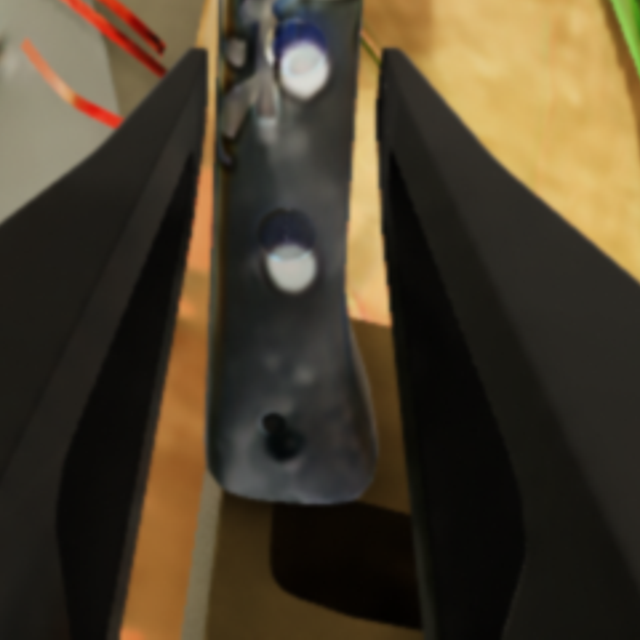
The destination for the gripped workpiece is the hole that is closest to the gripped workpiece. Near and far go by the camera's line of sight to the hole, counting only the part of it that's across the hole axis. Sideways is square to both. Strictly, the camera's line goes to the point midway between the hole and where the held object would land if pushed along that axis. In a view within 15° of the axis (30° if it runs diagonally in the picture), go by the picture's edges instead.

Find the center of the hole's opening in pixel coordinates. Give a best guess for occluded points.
(367, 558)
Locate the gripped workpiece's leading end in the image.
(275, 476)
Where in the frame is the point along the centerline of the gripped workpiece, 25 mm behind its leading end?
(295, 352)
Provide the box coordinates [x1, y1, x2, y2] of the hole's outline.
[269, 488, 469, 634]
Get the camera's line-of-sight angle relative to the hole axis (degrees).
36
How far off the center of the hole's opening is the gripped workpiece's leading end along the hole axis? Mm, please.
1.4 mm
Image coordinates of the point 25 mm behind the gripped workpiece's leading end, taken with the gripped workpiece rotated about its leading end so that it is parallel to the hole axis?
(304, 355)
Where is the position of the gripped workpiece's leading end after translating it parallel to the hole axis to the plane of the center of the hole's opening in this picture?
(274, 482)
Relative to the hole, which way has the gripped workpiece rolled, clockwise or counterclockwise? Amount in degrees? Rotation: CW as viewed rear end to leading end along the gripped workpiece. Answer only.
2 degrees counterclockwise
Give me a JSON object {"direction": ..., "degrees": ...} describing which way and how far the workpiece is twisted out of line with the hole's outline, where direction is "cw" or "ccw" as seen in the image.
{"direction": "ccw", "degrees": 2}
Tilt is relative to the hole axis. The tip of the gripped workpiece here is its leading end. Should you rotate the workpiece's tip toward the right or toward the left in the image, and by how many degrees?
Toward the left, 4°
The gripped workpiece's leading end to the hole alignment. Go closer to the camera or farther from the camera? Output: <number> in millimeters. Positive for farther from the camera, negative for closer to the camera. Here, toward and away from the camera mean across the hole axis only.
-2.2
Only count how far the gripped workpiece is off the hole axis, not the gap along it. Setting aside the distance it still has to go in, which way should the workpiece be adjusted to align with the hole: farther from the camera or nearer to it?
Nearer
